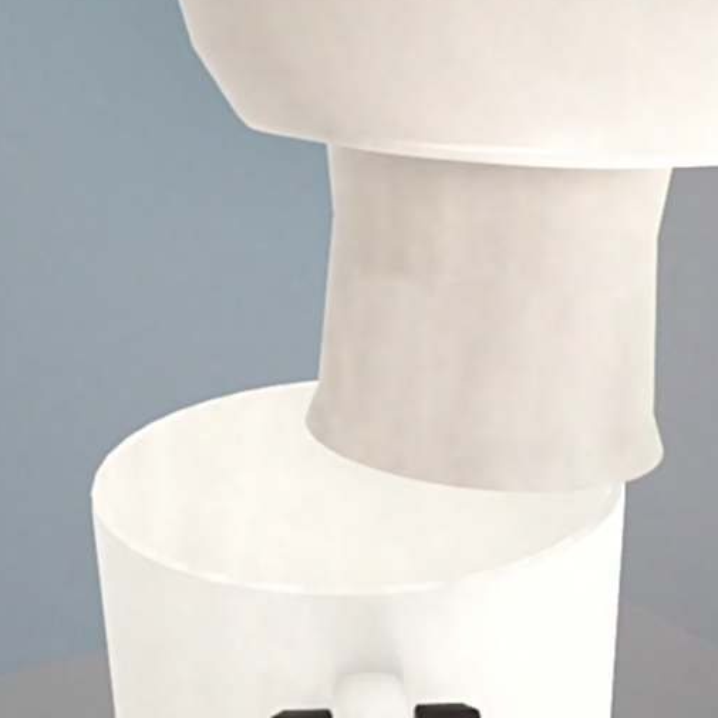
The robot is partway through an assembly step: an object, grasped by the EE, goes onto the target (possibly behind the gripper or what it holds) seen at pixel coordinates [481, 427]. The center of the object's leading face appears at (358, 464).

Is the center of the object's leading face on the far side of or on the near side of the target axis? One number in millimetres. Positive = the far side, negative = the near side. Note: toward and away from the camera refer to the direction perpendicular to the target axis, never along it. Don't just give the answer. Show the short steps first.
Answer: Leading end at (358, 464), target at (481, 427)
Gap along the axis ≈ 7.4 mm
Pushed straight on, it lands at (360, 422)
Its miss has a component of 3.7 px to the near side
Scale that way ≈ 1.73 px/mm
Offset = 3.7 / 1.73 = 2.1 mm
So: -2.1
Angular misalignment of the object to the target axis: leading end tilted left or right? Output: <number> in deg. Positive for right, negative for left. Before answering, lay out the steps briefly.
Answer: Leading end at (358, 464)
30 mm back along its center line: (362, 631)
If it were straight, that would be at (348, 636)
The difference has a component of 12.9 px right
At about 5.7 px/mm, that's 12.9 / 5.7 = 2.3 mm
Its tail end leans asin(2.3 / 30) = 4° that way, so its leading end points left
So: -4
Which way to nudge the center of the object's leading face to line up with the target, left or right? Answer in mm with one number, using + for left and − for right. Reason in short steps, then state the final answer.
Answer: Leading end at (358, 464), target at (481, 427)
Gap along the axis ≈ 7.4 mm
Pushed straight on, it lands at (360, 422)
Its miss has a component of 120.6 px left
Scale that way ≈ 5.72 px/mm
Offset = 120.6 / 5.72 = 21.1 mm
So: -21.1
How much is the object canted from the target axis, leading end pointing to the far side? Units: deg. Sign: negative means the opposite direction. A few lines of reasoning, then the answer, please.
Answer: Leading end at (358, 464)
30 mm back along its center line: (362, 631)
If it were straight, that would be at (348, 636)
The difference has a component of 5.1 px to the far side
At about 2.73 px/mm, that's 5.1 / 2.73 = 1.9 mm
Its tail end leans asin(1.9 / 30) = 4° that way, so its leading end points to the near side
So: -4
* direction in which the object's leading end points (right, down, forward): [-0.02, -1.00, -0.05]
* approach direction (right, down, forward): [0.06, -1.00, 0.01]
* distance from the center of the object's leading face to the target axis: 21.2 mm
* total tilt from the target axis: 6°
